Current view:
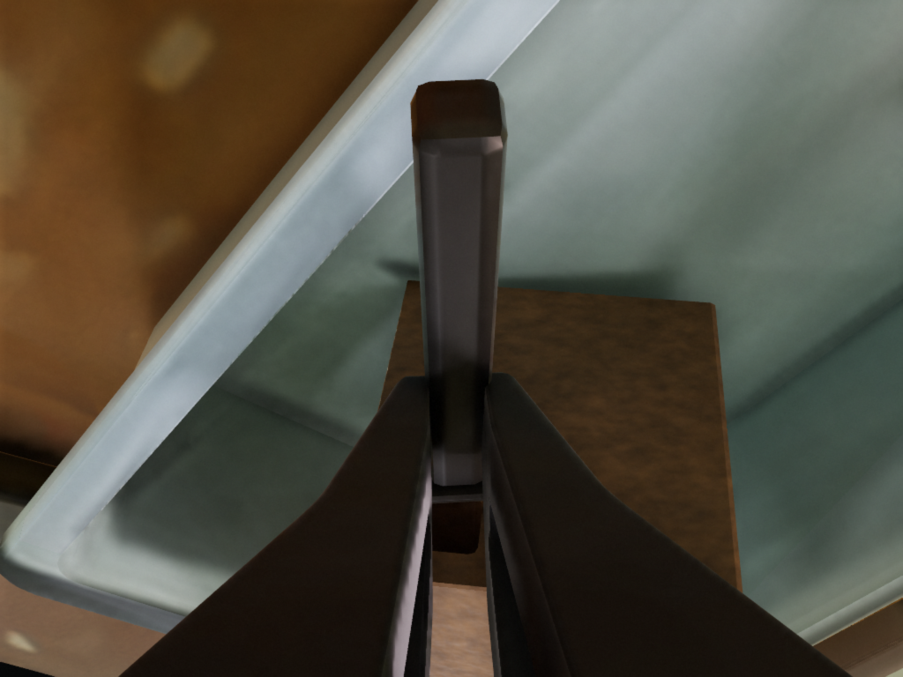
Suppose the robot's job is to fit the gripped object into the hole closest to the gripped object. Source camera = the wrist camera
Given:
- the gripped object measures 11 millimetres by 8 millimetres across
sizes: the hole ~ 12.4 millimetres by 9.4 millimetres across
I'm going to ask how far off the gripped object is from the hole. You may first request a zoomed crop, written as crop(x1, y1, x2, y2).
crop(120, 150, 620, 650)
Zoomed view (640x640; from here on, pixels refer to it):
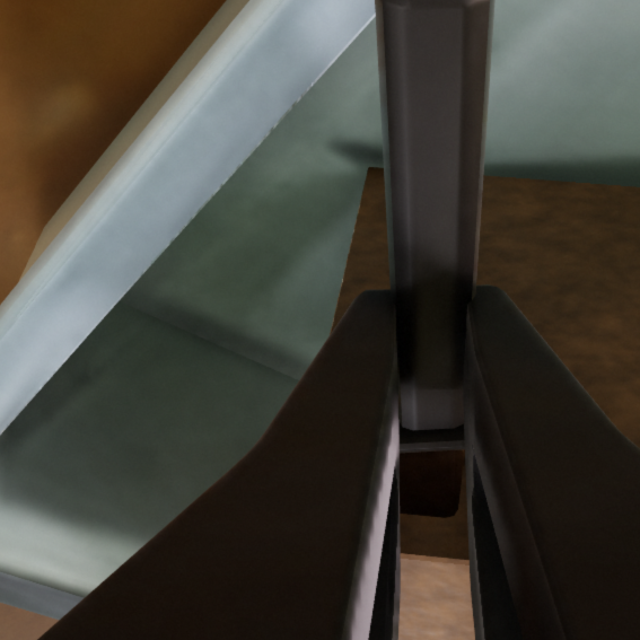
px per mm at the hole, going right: 9.8
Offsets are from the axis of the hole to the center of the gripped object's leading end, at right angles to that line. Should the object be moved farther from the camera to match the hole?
No
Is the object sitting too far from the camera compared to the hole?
Yes
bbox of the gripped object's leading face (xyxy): [361, 379, 474, 458]
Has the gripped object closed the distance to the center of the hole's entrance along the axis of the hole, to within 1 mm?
no
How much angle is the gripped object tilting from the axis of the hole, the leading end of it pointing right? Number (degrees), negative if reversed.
0.3
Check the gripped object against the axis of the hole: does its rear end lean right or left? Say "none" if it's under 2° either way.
none
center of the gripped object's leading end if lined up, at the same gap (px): [400, 446]
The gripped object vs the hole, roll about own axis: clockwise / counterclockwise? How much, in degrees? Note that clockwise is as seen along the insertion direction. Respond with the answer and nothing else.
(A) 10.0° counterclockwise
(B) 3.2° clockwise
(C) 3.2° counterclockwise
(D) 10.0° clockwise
A
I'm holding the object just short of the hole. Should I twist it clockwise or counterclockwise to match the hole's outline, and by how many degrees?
Clockwise, 10.0 degrees.
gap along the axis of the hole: 4.6 mm
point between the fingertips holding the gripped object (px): [430, 342]
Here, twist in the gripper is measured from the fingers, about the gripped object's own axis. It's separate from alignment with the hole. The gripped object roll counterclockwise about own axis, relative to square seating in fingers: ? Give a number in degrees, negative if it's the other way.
2.1
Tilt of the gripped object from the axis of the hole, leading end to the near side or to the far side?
far side
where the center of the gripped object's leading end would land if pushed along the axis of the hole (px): [417, 445]
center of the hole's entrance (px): [400, 474]
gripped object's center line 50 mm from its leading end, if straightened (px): [410, 0]
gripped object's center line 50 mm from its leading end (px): [411, 135]
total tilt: 15.7°
